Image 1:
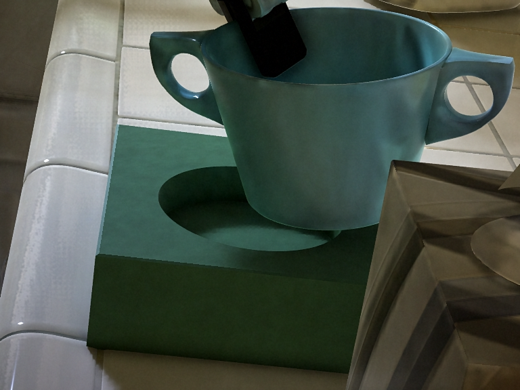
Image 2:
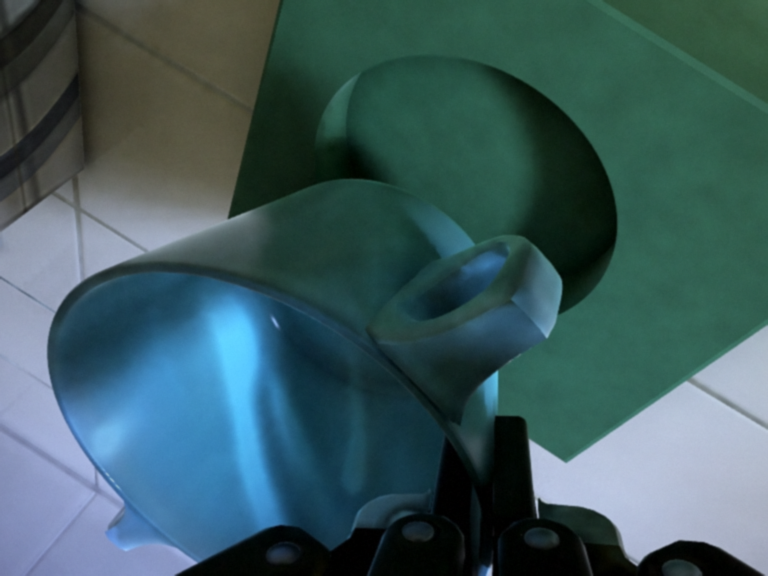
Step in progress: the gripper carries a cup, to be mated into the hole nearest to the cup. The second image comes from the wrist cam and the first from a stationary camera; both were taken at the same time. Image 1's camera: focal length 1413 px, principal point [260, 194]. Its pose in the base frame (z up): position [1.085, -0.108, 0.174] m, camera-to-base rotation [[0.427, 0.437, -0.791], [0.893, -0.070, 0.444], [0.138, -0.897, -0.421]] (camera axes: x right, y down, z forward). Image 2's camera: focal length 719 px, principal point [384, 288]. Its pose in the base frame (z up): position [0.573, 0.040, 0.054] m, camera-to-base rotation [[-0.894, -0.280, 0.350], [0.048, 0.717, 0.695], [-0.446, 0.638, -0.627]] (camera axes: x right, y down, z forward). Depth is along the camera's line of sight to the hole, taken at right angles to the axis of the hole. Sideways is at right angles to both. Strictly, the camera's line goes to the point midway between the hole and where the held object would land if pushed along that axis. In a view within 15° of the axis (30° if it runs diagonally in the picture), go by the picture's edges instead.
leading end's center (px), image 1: [327, 197]
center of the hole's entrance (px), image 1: [251, 206]
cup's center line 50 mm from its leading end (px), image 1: [327, 81]
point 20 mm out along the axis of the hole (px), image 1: [258, 162]
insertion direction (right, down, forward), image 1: [-0.14, 0.90, 0.42]
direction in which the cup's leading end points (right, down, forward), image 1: [0.02, 0.91, 0.41]
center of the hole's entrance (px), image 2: [453, 206]
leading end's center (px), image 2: [377, 288]
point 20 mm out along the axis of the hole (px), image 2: [418, 257]
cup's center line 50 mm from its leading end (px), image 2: [289, 419]
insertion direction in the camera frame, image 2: [0.45, -0.64, 0.63]
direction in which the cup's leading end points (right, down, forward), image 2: [0.37, -0.56, 0.74]
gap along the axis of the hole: 10.5 mm
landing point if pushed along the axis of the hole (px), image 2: [394, 263]
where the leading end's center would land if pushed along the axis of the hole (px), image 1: [323, 220]
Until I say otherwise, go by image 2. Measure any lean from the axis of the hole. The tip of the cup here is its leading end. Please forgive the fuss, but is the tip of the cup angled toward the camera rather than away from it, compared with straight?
No
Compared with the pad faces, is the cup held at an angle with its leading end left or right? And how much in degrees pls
right, 14°
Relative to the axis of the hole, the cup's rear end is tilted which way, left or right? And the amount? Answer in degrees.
right, 1°
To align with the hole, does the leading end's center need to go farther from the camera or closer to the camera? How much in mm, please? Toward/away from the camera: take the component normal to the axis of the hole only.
closer, 29.8 mm
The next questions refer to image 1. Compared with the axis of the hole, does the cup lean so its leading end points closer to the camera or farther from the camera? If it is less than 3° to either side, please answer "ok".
ok
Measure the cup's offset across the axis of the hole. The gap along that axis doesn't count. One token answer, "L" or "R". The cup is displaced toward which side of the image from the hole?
R
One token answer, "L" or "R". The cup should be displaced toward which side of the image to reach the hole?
L
